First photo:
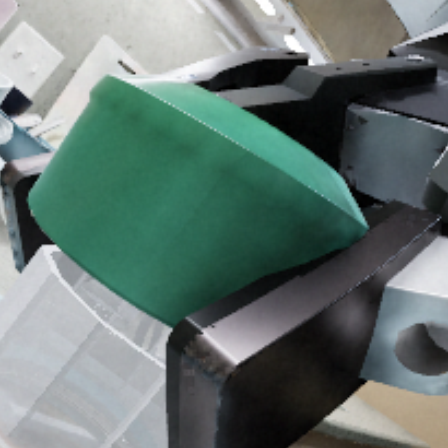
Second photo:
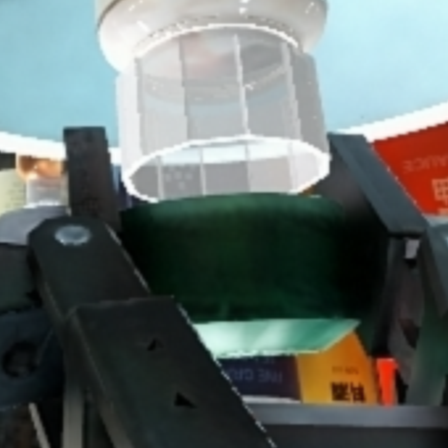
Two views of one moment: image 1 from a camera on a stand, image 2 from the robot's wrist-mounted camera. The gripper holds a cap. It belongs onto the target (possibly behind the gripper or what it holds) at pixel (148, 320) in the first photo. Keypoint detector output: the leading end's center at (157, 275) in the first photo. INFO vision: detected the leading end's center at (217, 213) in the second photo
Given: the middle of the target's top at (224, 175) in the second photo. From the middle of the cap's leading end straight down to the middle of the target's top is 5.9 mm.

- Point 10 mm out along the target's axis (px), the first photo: (192, 262)
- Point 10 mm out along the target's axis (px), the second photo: (231, 233)
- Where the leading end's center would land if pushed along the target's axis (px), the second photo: (213, 180)
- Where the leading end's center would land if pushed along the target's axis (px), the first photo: (131, 309)
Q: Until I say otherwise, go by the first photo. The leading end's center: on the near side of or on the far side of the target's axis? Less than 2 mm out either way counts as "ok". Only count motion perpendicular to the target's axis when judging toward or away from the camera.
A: ok
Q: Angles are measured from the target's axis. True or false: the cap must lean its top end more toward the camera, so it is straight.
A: False
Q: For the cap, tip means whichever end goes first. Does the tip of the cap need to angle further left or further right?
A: Further left
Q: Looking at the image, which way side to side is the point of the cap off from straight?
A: Right
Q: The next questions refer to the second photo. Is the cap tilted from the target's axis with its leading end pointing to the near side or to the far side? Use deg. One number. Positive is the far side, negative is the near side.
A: -7
